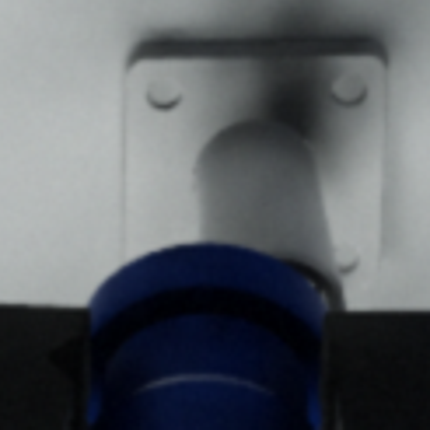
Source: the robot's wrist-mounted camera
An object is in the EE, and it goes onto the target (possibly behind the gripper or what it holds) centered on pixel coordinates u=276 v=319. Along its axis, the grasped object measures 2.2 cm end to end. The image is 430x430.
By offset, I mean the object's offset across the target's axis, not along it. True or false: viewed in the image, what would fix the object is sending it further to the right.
True
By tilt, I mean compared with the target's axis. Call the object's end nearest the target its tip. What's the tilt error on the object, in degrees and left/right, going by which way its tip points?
5° right
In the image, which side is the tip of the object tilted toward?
Right
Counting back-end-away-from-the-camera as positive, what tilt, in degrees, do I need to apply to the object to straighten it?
-10 degrees
